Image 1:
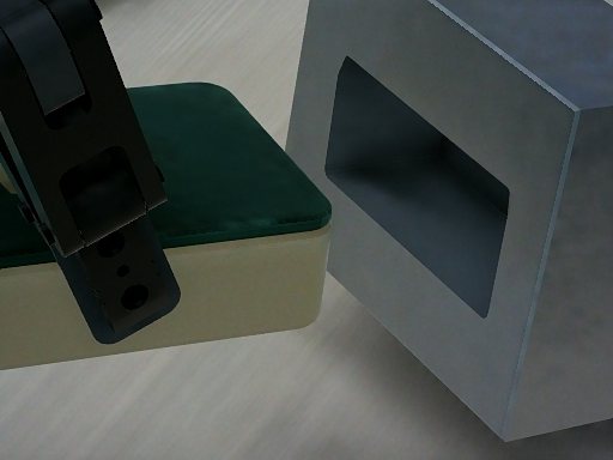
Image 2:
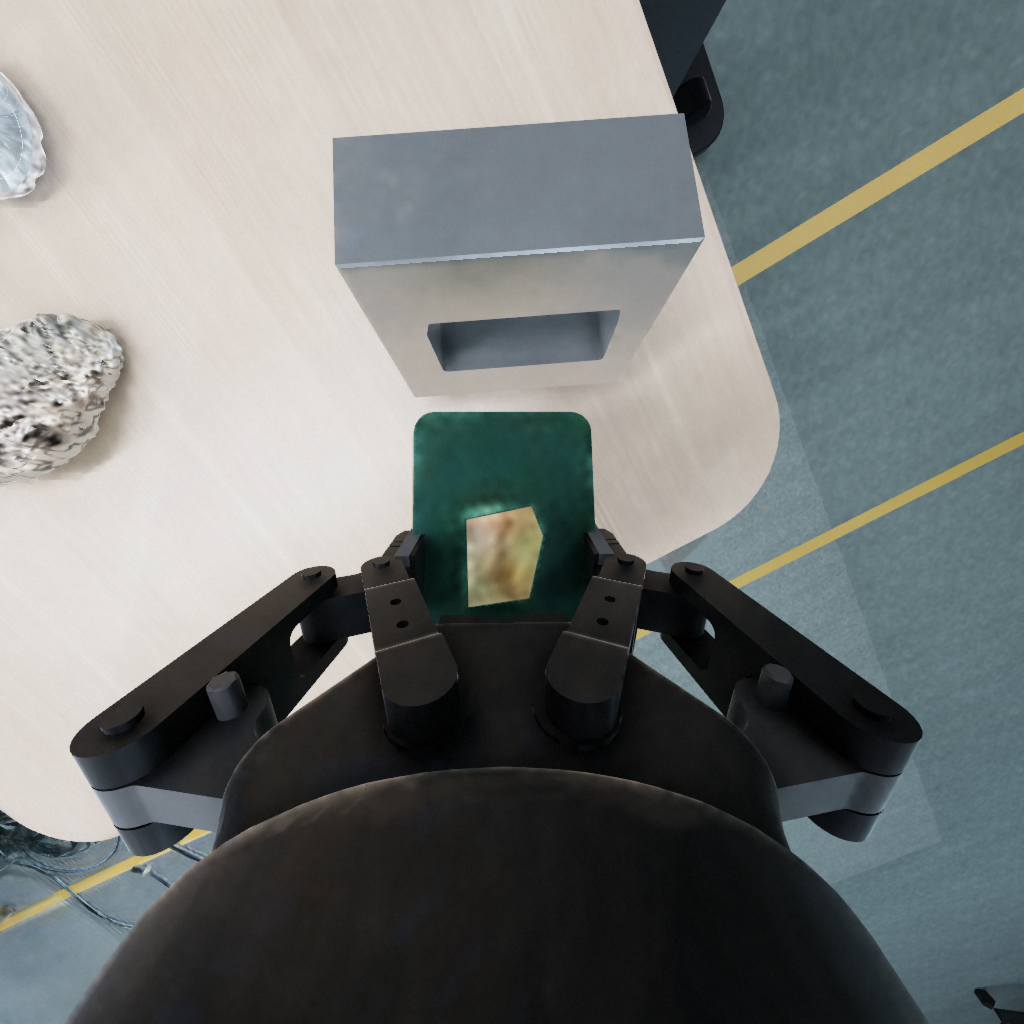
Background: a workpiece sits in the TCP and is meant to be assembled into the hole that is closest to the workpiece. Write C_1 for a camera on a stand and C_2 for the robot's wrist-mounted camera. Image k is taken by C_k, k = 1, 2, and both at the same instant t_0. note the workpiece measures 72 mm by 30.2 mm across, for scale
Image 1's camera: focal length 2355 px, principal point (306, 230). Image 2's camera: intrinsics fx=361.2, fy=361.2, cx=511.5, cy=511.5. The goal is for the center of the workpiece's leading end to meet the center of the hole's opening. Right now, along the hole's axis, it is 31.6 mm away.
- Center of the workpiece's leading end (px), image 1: (275, 196)
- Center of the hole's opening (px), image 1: (411, 182)
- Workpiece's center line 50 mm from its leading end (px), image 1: (85, 217)
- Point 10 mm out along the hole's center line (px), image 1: (377, 187)
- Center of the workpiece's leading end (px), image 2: (501, 422)
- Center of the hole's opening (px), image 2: (522, 344)
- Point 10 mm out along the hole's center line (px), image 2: (524, 366)
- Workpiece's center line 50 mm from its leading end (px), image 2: (503, 538)
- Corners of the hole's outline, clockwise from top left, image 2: (423, 324), (624, 309), (602, 359), (441, 372)
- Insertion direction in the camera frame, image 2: [-0.08, -0.99, 0.13]
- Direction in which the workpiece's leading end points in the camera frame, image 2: [-0.02, -0.99, 0.13]
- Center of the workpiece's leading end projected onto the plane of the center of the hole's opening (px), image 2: (496, 353)
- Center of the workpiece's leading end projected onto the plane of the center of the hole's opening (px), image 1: (383, 180)
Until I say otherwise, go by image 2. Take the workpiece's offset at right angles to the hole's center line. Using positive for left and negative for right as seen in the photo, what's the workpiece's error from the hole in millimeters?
+11.8 mm
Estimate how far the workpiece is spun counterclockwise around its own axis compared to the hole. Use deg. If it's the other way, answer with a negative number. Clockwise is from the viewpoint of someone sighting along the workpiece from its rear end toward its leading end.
-0.9
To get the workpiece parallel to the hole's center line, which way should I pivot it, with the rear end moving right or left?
Right
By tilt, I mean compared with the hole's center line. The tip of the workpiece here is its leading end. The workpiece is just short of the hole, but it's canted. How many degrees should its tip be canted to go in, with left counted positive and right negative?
+3.7°
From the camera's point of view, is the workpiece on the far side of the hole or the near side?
The far side
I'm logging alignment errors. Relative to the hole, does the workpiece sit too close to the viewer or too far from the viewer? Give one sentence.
It sits too far from the viewer.
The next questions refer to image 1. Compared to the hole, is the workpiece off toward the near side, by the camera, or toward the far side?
Toward the far side, 12.8 mm.
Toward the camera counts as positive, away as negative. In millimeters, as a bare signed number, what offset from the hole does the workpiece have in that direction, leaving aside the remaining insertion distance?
-12.8
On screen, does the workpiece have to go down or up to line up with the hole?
Down
